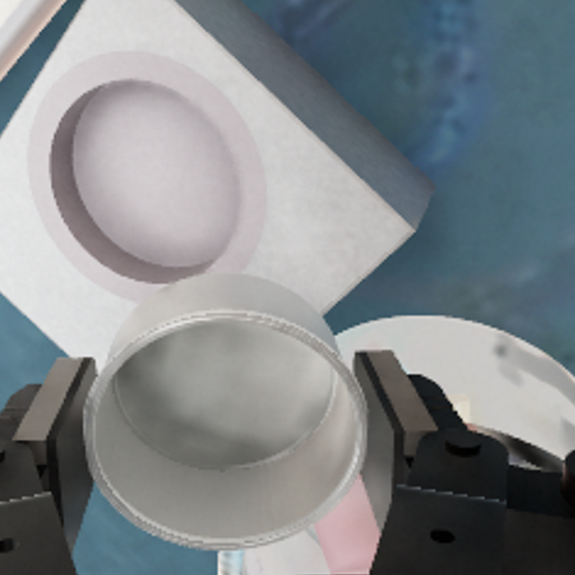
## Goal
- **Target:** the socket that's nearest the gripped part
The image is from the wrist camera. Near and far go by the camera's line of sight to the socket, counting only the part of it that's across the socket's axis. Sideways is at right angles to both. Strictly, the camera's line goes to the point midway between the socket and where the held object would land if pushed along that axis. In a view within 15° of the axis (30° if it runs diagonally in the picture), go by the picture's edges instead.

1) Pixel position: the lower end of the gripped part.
(224, 377)

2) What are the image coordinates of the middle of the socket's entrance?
(141, 186)

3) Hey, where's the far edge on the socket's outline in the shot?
(84, 249)

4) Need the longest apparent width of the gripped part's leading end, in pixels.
234 px

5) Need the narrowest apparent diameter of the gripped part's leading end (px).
201 px

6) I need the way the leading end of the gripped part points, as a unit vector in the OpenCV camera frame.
[-0.01, -0.43, 0.90]

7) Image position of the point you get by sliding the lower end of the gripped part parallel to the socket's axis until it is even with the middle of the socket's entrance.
(275, 305)

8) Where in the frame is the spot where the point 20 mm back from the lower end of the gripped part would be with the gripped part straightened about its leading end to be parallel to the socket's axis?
(185, 431)

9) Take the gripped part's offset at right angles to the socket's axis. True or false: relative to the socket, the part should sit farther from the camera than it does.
True

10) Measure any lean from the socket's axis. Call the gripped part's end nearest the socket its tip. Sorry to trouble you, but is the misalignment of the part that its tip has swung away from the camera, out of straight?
Yes

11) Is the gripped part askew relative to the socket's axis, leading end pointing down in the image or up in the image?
Up
